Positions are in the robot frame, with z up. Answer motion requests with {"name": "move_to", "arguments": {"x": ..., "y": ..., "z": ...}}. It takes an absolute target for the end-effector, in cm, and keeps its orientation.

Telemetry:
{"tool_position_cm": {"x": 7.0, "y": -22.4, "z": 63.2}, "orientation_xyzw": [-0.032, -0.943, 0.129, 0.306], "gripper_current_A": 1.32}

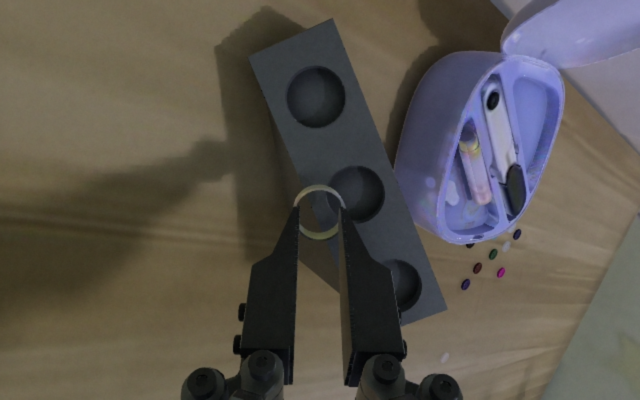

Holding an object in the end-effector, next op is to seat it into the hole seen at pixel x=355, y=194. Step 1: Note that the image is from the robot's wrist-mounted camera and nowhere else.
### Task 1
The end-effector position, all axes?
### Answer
{"x": 7.0, "y": -22.4, "z": 63.2}
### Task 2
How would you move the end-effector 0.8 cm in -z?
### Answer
{"name": "move_to", "arguments": {"x": 7.0, "y": -22.4, "z": 62.4}}
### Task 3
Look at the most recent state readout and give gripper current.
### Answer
1.32 A
